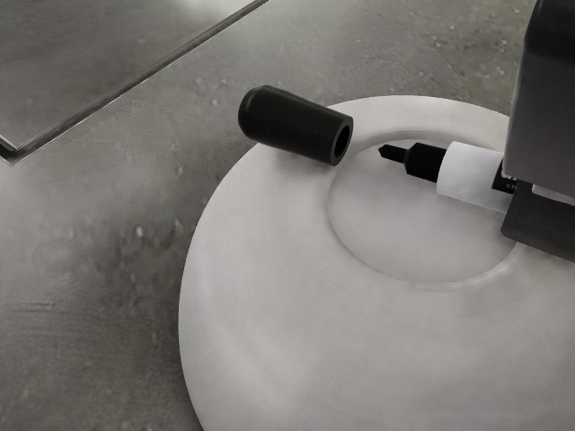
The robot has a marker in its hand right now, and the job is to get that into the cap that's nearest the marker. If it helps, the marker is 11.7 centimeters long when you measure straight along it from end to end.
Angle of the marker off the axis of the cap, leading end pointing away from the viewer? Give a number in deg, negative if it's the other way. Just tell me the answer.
5
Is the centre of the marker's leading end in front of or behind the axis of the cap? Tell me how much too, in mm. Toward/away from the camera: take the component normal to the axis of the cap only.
in front, 4.1 mm
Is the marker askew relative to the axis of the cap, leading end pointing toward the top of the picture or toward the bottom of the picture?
down
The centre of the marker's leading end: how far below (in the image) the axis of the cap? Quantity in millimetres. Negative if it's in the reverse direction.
-1.5
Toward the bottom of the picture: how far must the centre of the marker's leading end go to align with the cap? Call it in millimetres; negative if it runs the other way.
1.5
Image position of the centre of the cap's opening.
(342, 141)
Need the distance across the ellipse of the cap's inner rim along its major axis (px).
34 px
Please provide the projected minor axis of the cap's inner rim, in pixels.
10 px
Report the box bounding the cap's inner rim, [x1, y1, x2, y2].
[334, 125, 349, 157]
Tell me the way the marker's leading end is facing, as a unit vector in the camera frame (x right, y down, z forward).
[-0.85, -0.30, 0.43]
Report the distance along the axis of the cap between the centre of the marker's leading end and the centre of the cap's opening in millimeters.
12.5 mm
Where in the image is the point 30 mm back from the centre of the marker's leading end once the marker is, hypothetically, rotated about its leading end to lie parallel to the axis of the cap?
(476, 183)
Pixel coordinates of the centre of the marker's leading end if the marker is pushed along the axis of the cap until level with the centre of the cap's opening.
(339, 135)
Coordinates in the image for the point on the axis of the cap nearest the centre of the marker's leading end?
(379, 154)
